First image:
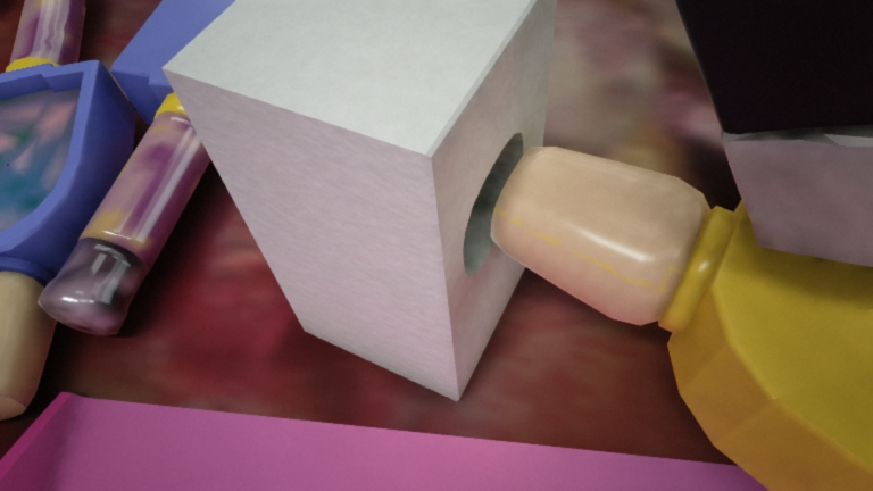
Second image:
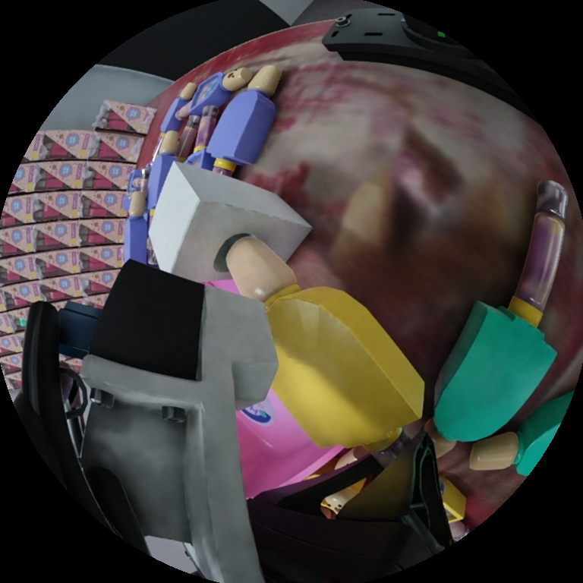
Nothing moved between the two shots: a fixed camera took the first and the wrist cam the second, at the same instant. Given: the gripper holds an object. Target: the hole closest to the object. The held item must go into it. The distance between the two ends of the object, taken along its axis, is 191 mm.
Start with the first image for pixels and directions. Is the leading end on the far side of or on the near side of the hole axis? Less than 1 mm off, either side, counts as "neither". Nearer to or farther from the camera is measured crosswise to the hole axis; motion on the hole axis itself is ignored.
far side
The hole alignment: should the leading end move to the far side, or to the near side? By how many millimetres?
near side, 3 mm
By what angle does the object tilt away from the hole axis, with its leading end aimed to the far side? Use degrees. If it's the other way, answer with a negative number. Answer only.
0
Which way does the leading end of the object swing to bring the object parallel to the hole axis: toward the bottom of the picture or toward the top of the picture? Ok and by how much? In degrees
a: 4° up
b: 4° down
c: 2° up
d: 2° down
b
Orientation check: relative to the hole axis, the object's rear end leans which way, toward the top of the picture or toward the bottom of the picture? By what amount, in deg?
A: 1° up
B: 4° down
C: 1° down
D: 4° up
B
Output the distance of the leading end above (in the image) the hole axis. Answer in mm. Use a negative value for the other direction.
+3
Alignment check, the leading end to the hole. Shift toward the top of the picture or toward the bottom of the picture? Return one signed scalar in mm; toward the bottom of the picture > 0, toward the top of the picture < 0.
+3
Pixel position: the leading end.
(508, 191)
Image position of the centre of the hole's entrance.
(495, 205)
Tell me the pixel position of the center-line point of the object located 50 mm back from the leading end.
(766, 300)
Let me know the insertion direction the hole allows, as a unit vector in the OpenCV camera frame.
[-0.89, -0.34, 0.31]
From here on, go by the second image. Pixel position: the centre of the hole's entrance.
(235, 253)
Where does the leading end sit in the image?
(240, 248)
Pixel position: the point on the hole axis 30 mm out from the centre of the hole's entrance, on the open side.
(264, 294)
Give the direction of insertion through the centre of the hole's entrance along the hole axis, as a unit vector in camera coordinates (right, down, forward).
[-0.59, -0.74, 0.31]
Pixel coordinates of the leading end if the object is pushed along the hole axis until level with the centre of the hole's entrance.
(239, 247)
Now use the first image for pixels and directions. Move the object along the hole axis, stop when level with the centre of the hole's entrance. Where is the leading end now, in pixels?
(504, 190)
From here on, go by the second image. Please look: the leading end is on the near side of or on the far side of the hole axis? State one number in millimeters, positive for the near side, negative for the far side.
+2
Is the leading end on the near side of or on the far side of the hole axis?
near side
